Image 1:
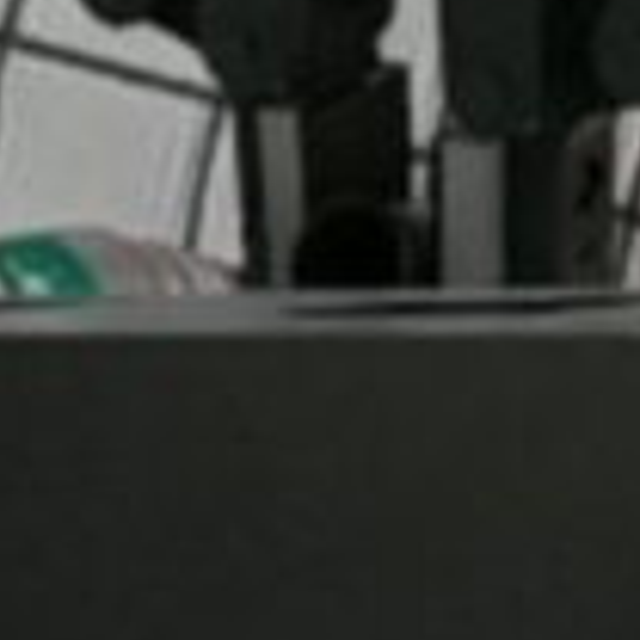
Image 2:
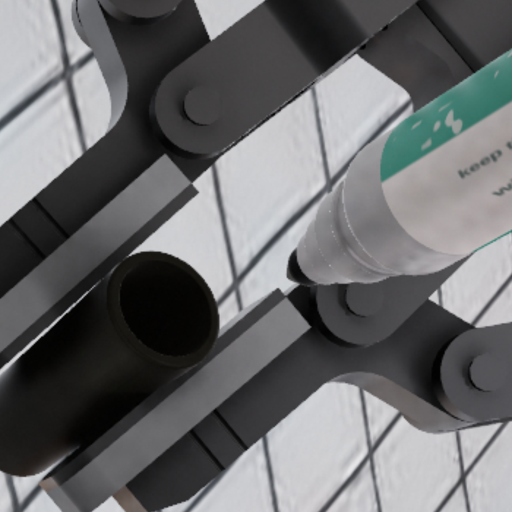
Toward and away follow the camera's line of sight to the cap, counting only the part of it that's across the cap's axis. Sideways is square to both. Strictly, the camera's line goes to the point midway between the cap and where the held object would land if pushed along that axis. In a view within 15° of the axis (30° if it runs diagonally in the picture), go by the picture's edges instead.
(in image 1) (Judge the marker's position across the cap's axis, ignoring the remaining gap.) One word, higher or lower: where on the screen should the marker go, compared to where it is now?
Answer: higher
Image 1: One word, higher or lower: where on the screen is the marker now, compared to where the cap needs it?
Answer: lower
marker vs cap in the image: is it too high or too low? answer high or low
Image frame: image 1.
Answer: low
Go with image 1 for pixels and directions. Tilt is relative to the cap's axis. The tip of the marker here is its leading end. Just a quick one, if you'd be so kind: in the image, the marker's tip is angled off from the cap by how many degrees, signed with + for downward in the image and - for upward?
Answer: -9.8°
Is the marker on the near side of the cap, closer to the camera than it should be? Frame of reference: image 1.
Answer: Yes
